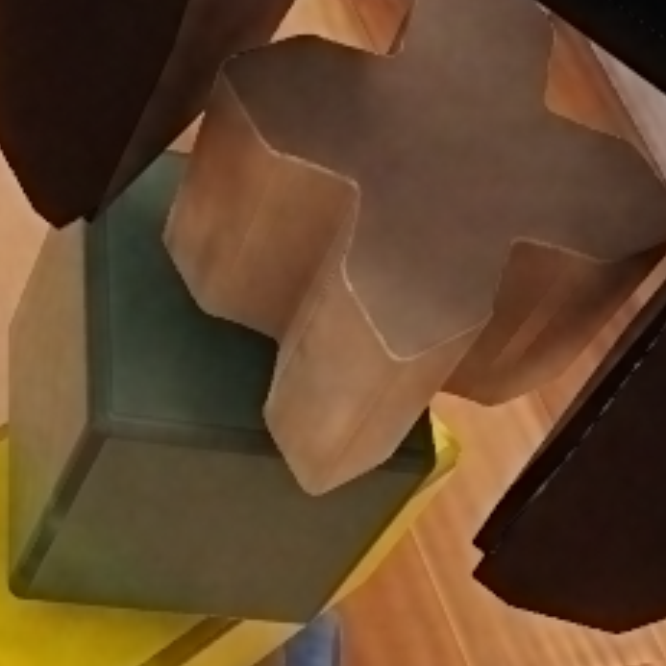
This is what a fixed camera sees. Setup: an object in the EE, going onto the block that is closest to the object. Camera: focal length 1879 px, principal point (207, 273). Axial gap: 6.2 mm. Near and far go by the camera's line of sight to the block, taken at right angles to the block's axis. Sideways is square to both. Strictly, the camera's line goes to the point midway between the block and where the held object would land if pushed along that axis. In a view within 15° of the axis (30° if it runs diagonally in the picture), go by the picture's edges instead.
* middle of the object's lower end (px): (361, 304)
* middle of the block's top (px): (259, 291)
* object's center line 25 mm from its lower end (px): (454, 144)
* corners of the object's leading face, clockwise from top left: (152, 235), (409, 128), (570, 374), (308, 502)
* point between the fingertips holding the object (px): (342, 310)
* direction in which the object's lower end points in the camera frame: [-0.18, 0.45, 0.88]
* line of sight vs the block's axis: 42°
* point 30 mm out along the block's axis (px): (399, 43)
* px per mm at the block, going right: 12.2
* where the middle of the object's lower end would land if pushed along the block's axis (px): (333, 348)
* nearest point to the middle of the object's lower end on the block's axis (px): (285, 246)
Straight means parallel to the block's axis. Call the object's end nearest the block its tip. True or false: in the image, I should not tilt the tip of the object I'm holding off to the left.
False
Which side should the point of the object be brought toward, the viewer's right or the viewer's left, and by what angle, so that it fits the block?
The viewer's left, 2°
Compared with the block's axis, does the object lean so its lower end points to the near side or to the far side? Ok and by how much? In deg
far side, 13°
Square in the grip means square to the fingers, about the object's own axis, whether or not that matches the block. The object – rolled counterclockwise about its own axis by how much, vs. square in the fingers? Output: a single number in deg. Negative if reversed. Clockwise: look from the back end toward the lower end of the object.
-23
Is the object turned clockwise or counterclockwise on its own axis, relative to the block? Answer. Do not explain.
counterclockwise
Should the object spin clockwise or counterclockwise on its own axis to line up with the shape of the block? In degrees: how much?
clockwise, 28°
